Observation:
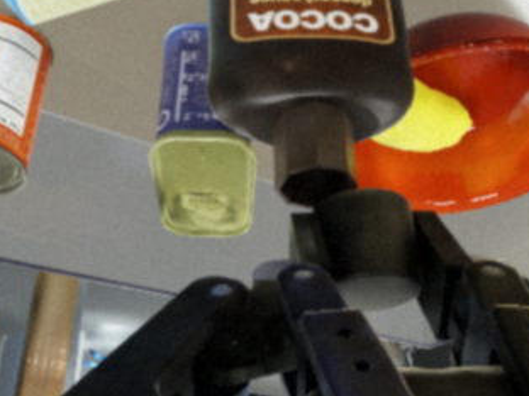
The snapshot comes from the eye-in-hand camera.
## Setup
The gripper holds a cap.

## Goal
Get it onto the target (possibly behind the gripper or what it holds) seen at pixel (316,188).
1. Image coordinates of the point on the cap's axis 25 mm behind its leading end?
x=368, y=291

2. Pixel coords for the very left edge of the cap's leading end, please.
x=308, y=218

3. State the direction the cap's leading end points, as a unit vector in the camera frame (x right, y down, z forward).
[-0.01, -0.89, 0.46]

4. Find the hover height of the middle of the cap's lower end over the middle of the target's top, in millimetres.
7.8 mm

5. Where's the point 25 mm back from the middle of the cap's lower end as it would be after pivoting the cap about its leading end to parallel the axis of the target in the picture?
x=366, y=291

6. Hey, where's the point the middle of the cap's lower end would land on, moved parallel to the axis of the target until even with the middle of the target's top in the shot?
x=357, y=192

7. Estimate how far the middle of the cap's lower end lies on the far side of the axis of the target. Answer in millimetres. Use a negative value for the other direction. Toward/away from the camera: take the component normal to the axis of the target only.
+4.1

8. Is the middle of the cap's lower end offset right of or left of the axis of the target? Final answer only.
right

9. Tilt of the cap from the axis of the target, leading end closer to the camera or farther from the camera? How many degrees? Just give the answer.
0 degrees
